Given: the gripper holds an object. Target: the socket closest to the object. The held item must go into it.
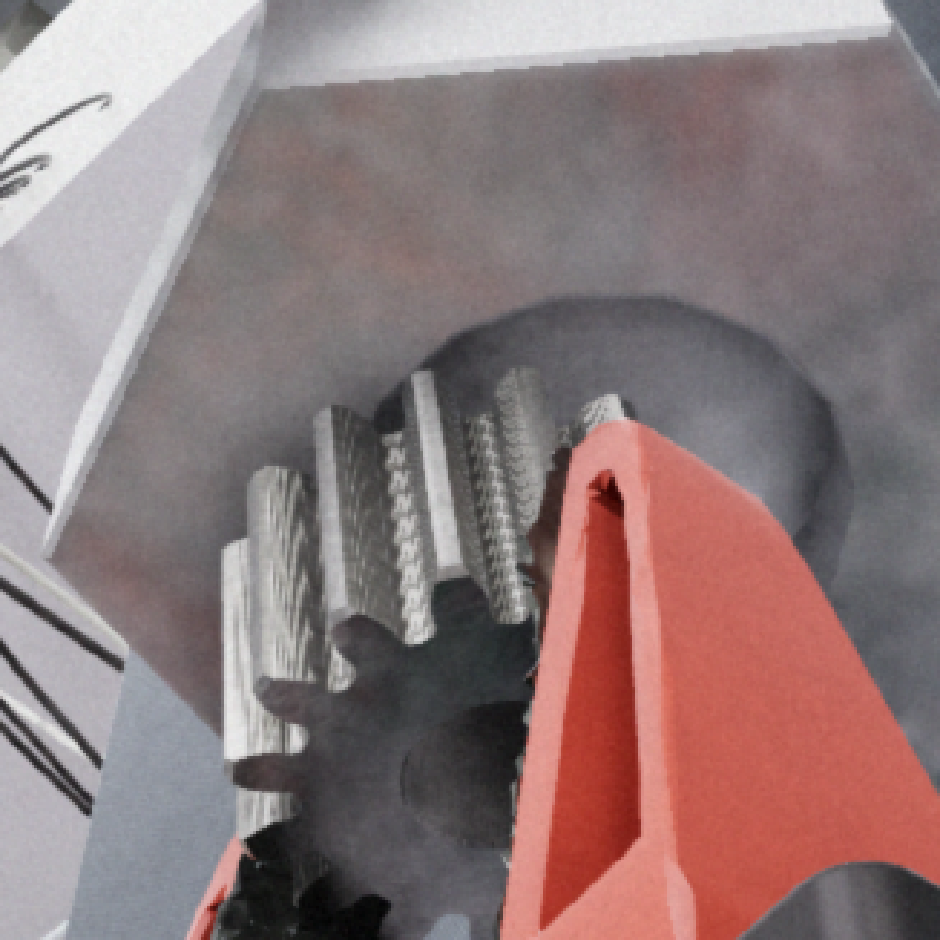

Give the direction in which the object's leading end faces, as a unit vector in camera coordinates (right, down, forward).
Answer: [-0.10, -0.57, 0.81]
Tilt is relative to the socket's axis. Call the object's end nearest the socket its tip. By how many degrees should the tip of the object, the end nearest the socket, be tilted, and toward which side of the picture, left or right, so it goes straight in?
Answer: 4° to the right
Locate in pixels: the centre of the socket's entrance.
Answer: [600, 515]
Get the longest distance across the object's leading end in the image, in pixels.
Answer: 485 px
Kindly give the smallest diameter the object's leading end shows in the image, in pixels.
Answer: 374 px
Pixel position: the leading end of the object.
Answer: [468, 562]
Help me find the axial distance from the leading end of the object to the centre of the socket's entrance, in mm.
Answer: 4.1 mm
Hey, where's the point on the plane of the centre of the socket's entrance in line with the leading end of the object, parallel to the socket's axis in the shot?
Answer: [467, 536]
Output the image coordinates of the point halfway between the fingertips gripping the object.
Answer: [432, 623]
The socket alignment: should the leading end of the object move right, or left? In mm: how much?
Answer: Right, 11.7 mm
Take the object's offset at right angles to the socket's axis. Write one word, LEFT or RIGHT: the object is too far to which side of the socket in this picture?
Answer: LEFT
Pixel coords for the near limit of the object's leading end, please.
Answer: [449, 362]
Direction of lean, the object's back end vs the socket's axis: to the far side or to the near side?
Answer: Far side
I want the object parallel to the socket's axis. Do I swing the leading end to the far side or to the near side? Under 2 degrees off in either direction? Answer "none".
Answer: Far side
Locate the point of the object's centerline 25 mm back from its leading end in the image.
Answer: [502, 772]
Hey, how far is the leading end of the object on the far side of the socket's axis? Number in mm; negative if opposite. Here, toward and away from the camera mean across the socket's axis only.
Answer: 1.1
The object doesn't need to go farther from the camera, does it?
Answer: No, it doesn't.
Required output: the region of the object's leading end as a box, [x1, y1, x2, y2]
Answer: [223, 363, 706, 740]
